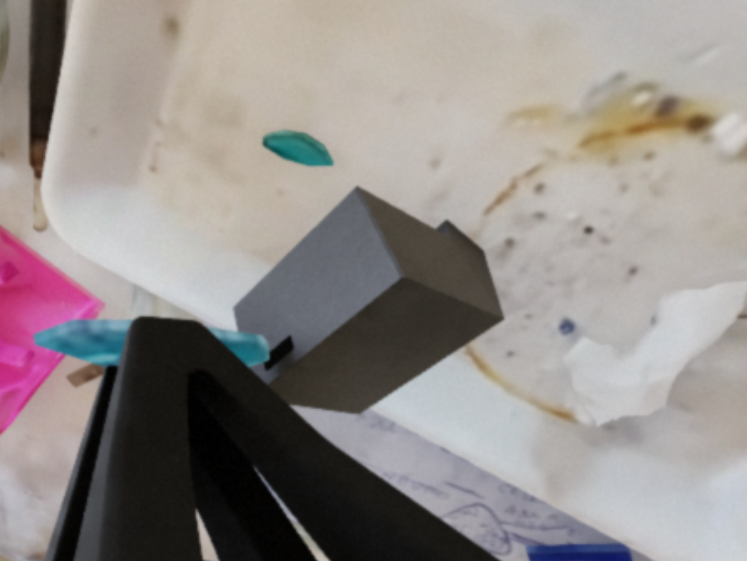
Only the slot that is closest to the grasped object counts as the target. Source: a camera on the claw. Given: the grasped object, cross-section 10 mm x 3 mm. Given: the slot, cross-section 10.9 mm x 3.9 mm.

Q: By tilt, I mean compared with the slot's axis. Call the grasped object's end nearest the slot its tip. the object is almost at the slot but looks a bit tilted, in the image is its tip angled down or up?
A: its tip is angled up.
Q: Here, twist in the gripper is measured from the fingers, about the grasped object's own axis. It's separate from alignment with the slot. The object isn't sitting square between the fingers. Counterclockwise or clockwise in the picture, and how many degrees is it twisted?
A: Counterclockwise, 11.9°
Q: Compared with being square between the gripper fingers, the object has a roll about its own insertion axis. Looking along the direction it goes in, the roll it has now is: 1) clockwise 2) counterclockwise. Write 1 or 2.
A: 2
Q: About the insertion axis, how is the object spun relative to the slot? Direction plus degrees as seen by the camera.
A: CCW 21.1°
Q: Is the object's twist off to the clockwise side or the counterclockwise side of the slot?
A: counterclockwise
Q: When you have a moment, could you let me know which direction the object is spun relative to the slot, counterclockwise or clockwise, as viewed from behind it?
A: Counterclockwise
